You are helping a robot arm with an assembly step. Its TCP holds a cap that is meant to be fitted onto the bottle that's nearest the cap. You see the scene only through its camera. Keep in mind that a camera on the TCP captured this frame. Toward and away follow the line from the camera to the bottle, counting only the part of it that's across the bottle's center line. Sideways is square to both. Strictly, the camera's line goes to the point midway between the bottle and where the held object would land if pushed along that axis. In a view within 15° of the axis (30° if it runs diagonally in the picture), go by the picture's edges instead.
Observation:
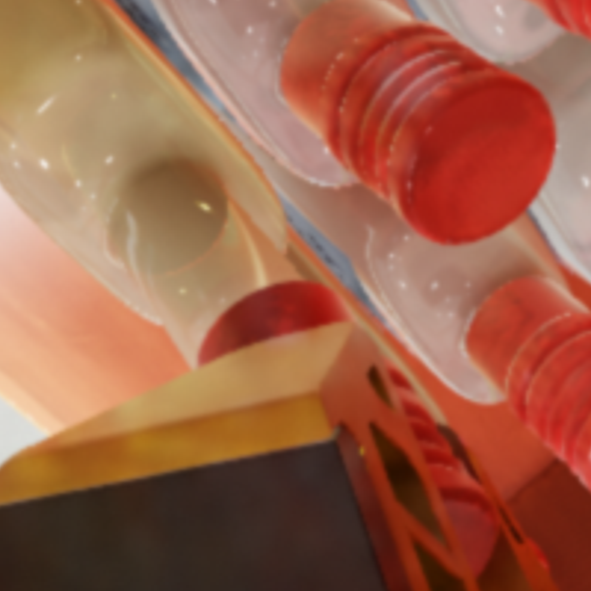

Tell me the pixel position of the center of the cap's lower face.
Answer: (273, 344)

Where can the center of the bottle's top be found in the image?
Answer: (252, 329)

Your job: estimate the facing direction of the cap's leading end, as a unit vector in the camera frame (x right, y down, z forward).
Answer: [-0.35, -0.56, 0.75]

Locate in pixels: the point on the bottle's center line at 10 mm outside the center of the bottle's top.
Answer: (285, 372)

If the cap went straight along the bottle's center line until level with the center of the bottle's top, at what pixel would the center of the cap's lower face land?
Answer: (260, 328)

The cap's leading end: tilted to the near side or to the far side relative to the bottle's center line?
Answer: Near side

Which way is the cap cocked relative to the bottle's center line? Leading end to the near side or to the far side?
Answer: Near side

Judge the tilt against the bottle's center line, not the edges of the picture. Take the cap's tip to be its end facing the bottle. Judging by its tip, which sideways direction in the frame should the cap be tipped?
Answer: Left

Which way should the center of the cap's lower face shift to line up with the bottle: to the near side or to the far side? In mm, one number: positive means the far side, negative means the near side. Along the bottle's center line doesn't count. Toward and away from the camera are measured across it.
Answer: -0.7
